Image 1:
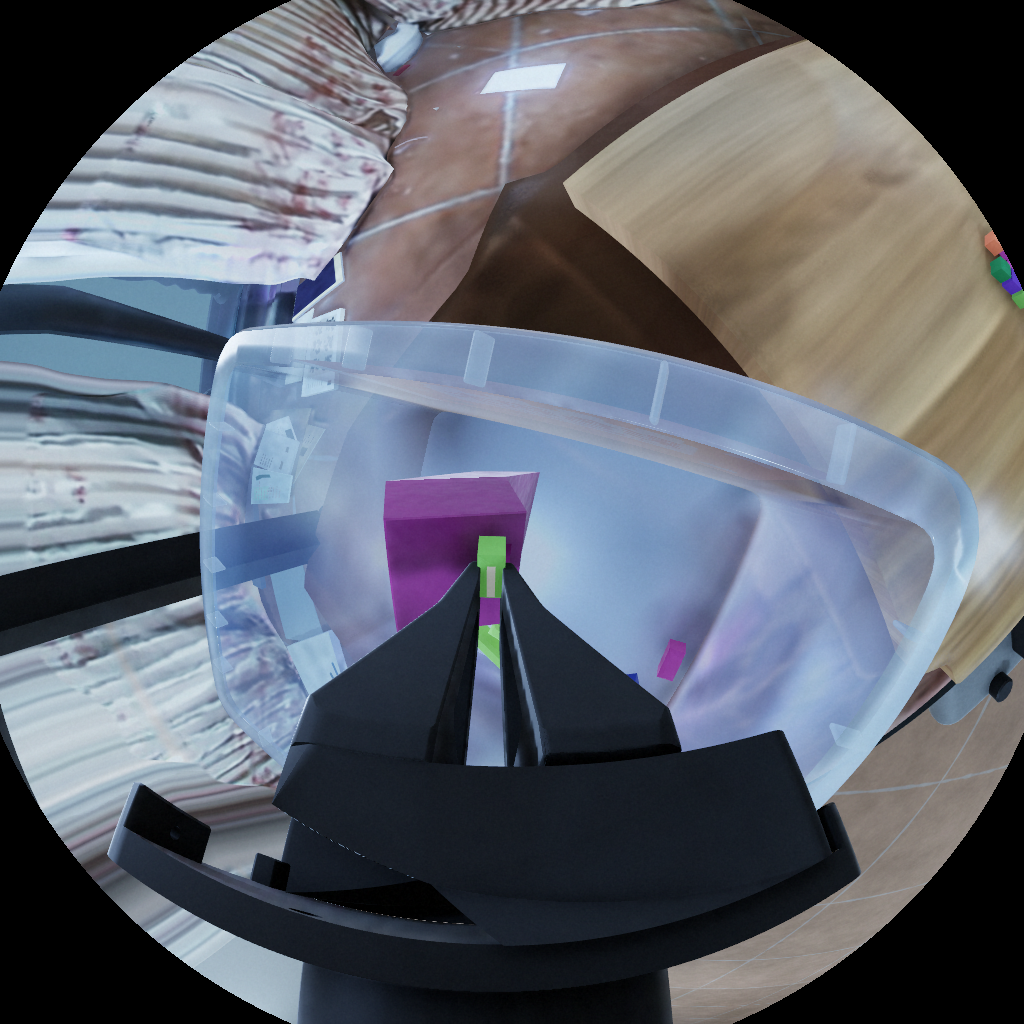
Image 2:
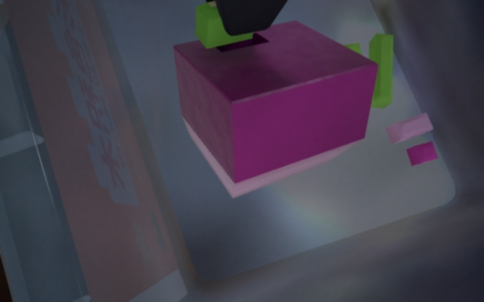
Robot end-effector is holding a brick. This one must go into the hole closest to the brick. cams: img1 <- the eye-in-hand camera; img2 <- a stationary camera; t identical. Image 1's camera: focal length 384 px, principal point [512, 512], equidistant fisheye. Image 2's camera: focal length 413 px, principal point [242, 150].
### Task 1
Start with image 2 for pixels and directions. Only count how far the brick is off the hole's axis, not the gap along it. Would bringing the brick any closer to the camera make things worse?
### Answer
Yes
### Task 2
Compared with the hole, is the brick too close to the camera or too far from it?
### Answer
Too close
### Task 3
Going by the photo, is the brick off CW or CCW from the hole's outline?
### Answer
It's off 3° CCW.
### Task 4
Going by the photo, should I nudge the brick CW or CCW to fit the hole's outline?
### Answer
Nudge it 3° CW.
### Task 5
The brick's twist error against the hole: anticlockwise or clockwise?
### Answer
The twist error is anticlockwise.
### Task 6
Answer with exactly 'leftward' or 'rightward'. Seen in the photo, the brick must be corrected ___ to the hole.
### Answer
rightward
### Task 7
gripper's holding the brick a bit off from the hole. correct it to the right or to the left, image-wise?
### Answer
to the right
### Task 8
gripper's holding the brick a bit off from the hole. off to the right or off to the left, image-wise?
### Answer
to the left
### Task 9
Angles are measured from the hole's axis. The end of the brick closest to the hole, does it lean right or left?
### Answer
It leans left.
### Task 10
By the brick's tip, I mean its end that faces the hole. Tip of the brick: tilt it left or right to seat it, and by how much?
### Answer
Right by 7°
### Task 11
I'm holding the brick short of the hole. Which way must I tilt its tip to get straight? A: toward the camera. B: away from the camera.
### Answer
A
